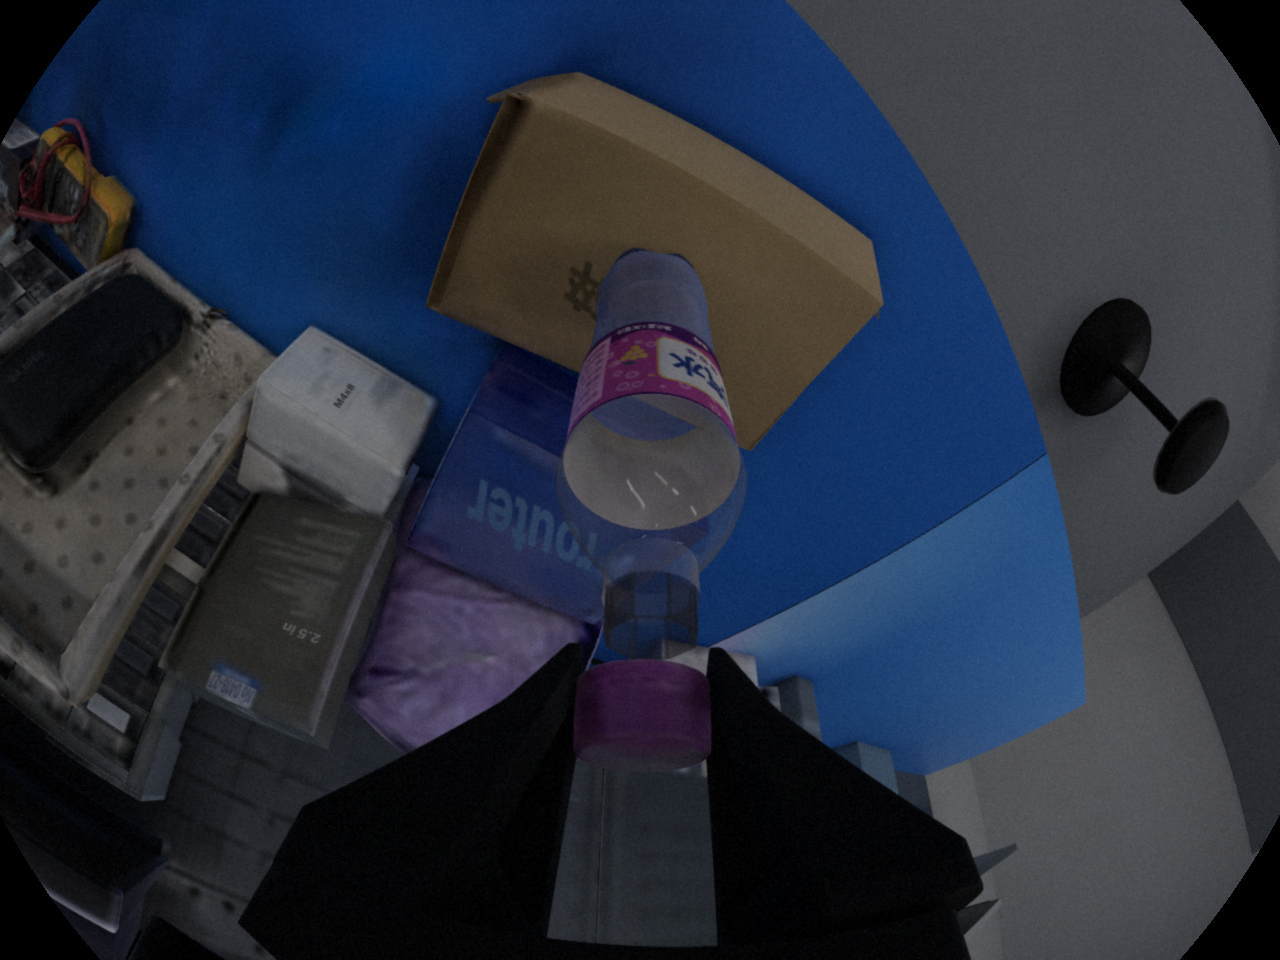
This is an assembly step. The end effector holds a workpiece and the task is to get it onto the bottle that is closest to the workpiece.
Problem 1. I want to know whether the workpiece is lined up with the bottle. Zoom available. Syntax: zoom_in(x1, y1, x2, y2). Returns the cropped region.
zoom_in(500, 550, 730, 780)
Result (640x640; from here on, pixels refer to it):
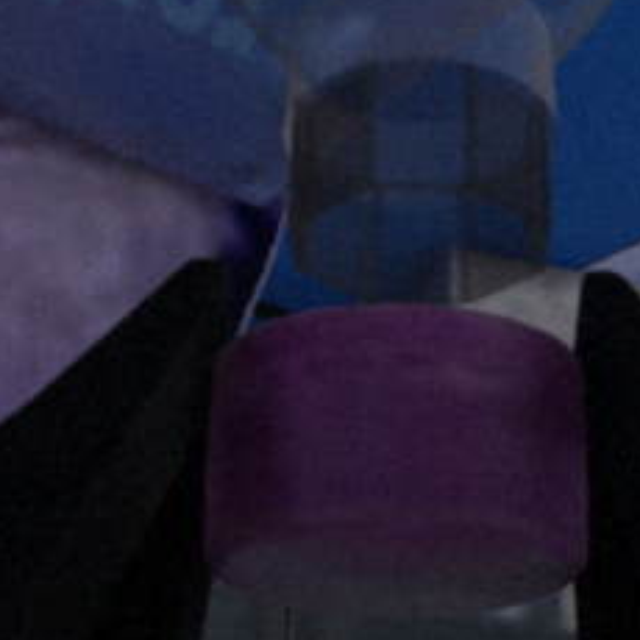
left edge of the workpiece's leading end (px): (213, 377)

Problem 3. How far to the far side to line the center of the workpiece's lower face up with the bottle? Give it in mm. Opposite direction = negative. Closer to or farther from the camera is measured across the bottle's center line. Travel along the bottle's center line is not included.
+4

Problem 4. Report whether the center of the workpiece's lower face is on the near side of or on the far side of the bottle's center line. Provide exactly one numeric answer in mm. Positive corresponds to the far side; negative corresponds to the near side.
-4

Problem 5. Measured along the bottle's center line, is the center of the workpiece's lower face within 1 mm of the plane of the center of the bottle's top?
no
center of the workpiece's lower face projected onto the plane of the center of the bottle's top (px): (400, 224)
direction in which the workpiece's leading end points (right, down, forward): [0.02, -0.68, 0.73]

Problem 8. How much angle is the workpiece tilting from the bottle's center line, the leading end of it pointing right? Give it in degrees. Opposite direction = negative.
0
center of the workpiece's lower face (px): (398, 382)
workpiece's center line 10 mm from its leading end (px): (396, 495)
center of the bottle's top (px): (419, 248)
